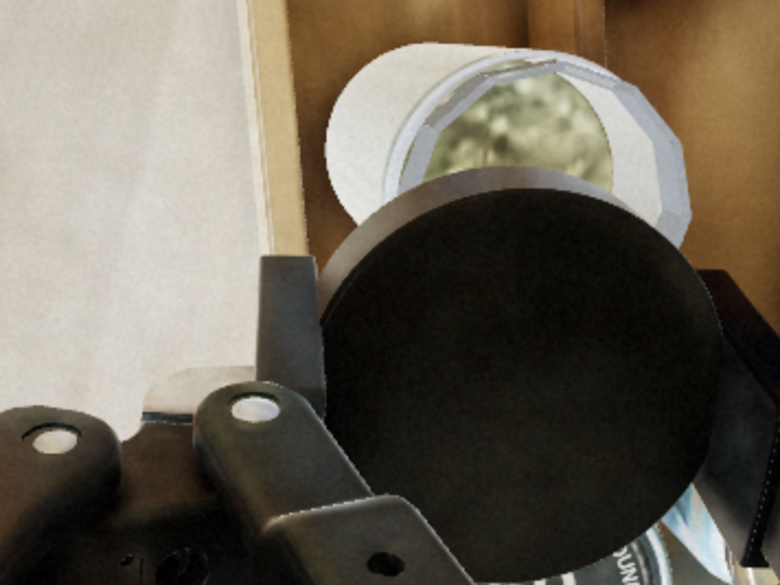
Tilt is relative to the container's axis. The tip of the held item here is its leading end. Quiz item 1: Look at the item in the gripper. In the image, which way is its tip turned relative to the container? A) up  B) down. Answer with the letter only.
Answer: A
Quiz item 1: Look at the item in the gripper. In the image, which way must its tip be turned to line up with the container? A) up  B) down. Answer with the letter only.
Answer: B
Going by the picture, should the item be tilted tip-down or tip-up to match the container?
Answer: tip-down
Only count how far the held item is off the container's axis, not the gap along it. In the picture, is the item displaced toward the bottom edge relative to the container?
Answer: Yes
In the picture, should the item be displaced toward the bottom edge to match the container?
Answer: No
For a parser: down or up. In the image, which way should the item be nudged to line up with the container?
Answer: up
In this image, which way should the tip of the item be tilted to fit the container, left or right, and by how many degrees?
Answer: Left, 2 degrees
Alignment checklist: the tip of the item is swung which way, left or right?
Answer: right
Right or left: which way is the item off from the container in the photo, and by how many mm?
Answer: Left, 16.1 mm
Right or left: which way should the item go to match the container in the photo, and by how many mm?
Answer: Right, 16.1 mm
